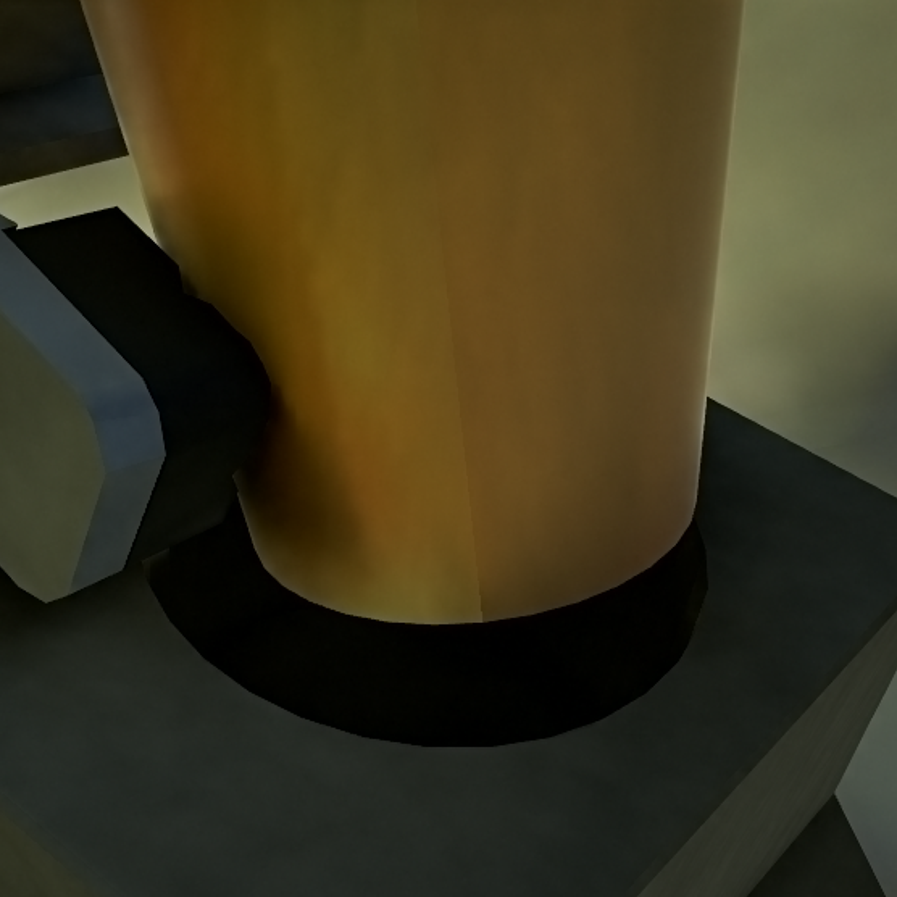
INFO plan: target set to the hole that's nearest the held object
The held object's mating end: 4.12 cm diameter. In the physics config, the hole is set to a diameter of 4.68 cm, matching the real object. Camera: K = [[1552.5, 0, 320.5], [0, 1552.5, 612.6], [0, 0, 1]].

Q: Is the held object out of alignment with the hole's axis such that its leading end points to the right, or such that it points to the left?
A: right
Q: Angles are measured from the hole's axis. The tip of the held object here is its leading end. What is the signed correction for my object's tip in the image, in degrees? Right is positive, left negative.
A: -15°
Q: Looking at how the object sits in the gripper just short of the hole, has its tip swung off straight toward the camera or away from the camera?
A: Its tip has swung 11° toward the camera.
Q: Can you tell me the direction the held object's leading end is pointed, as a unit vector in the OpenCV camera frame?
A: [0.14, 0.84, 0.52]
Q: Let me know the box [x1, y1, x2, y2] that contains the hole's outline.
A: [137, 356, 705, 746]
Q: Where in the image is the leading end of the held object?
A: [470, 503]
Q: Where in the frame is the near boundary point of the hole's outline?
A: [381, 740]
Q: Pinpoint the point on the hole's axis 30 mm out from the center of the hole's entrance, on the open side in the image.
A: [478, 203]
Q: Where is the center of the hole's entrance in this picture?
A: [423, 526]
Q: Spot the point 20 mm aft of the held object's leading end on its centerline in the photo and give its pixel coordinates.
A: [445, 259]
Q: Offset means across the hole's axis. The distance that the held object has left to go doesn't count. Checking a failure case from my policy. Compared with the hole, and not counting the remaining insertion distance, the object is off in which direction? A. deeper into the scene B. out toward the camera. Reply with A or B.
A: B
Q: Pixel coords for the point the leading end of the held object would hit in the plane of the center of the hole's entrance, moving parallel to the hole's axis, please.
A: [460, 554]
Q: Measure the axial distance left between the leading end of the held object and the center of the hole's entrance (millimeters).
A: 5
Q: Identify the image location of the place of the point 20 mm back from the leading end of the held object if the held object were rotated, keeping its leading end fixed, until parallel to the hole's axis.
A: [512, 287]
